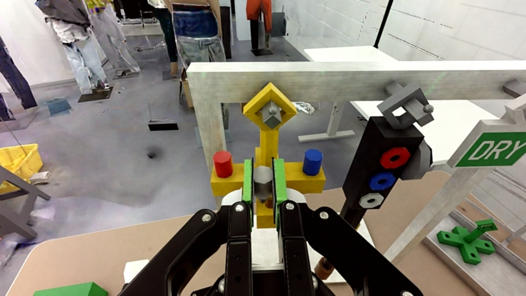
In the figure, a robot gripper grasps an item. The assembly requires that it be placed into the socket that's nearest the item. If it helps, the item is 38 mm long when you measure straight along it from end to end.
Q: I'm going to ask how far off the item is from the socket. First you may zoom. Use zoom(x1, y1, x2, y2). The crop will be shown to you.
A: zoom(230, 160, 330, 260)
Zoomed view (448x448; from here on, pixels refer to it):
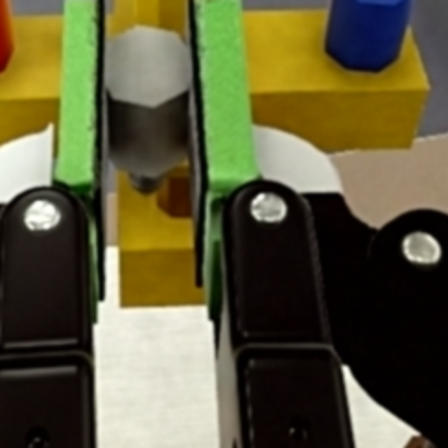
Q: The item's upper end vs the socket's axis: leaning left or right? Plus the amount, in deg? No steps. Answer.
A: 1 degree left
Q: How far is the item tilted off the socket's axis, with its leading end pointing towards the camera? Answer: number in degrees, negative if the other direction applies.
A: -4
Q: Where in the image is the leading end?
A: [146, 188]
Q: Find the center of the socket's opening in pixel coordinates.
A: [180, 192]
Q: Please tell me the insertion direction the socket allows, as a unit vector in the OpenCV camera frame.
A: [-0.01, 0.75, 0.66]
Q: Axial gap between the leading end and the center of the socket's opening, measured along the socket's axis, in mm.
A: 1 mm
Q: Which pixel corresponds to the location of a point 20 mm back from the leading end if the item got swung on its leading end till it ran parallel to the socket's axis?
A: [147, 121]
